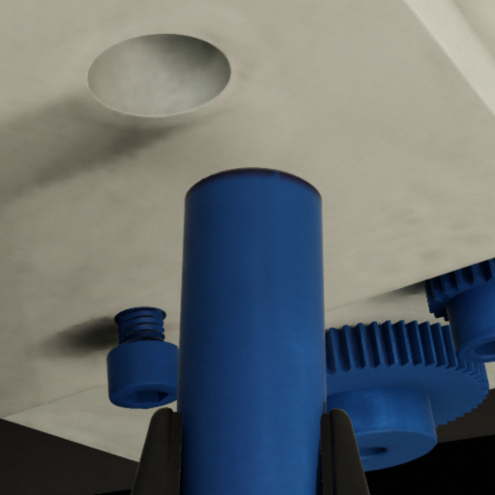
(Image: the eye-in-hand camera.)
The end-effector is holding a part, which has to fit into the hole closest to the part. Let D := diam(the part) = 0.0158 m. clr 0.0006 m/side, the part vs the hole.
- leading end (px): [253, 199]
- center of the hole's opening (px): [159, 78]
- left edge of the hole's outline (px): [88, 85]
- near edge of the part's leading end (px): [251, 165]
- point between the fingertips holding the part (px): [257, 433]
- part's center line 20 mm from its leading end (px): [252, 362]
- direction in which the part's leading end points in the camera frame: [0.00, -0.89, 0.46]
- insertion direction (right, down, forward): [-0.12, -0.88, 0.46]
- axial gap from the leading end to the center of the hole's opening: 17.9 mm
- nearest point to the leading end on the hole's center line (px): [171, 206]
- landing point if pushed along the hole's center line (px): [236, 71]
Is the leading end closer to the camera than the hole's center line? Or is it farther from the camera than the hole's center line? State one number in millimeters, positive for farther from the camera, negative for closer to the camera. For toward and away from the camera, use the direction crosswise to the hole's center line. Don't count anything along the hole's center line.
+0.3
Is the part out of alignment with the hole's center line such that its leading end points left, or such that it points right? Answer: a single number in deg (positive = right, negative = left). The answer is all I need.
+7
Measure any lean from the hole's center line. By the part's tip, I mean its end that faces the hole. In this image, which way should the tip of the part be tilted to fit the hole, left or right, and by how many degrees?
Left, 7 degrees
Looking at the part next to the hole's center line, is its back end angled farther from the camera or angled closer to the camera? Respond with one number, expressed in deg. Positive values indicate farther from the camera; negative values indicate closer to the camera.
0
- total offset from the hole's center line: 9.5 mm
